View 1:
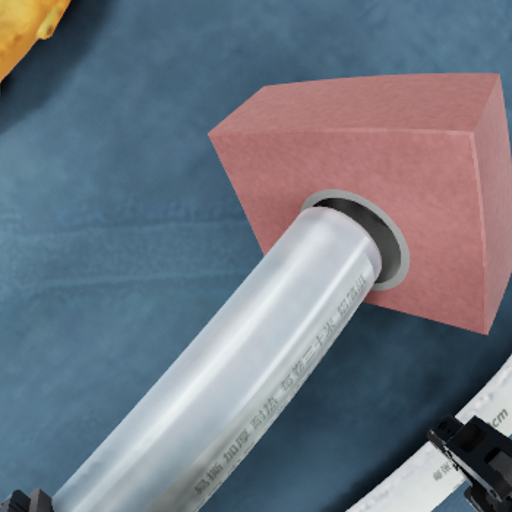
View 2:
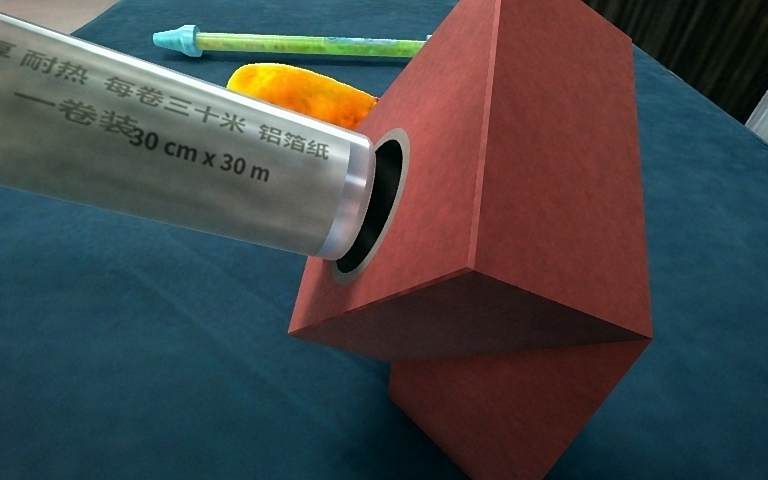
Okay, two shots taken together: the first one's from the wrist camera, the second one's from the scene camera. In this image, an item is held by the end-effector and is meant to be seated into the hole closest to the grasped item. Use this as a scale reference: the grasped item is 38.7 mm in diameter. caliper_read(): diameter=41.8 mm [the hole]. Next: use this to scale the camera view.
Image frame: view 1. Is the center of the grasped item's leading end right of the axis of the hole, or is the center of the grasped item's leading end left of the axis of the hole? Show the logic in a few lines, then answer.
Leading end at (341, 242), hole at (352, 242)
Gap along the axis ≈ 3.0 mm
Pushed straight in, it lands at (344, 237)
Its miss has a component of 9.8 px left
Scale that way ≈ 2.57 px/mm
Offset = 9.8 / 2.57 = 3.8 mm
So: left
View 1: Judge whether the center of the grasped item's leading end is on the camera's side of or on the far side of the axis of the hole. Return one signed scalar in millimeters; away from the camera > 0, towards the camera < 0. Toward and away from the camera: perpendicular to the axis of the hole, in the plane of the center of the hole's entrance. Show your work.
View 1: leading end at (341, 242), hole at (352, 242)
View 2: leading end at (353, 200), hole at (365, 205)
Let g be the gap along the axis, d the offset away from view 1's camera, and s the offset to the right in view 1
s ≈ -3.8 mm
In view 1 it looks 2.7 mm out along the axis: 0.77 g + 0.64 d + 0.01 s = 2.7
In view 2 it looks -0.1 mm across the axis (down is positive): 0.98 d + 0.2 s = -0.1
Solving: g = 3.0 mm, d = 0.7 mm
So: 0.7
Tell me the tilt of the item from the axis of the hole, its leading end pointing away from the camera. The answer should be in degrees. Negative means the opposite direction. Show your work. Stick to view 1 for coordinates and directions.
Leading end at (341, 242)
50 mm back along its center line: (266, 339)
If it were straight, that would be at (270, 334)
The difference has a component of 6.8 px away from the camera
At about 1.24 px/mm, that's 6.8 / 1.24 = 5.5 mm
Its back end leans asin(5.5 / 50) = 6° that way, so its leading end points towards the camera
So: -6
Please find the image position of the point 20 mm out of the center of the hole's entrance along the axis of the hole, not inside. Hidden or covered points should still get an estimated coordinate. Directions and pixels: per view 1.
(328, 276)
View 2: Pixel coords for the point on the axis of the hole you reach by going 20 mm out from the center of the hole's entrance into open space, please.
(302, 179)
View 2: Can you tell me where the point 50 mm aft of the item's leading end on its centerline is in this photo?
(175, 150)
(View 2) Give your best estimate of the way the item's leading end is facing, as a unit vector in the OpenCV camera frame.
[0.91, 0.23, 0.34]
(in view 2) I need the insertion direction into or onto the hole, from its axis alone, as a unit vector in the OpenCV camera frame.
[0.87, 0.33, 0.36]
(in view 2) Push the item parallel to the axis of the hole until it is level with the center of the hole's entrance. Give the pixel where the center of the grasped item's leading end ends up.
(362, 203)
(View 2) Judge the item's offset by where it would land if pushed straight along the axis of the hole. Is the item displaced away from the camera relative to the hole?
Yes
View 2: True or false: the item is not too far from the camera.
False
